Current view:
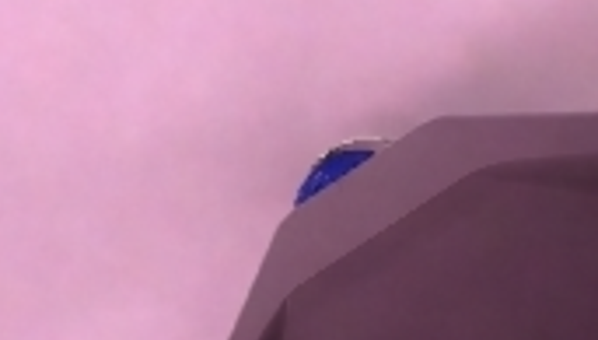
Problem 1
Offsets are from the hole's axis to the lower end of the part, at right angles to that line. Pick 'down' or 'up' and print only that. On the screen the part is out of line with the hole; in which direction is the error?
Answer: up
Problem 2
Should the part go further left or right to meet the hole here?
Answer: right
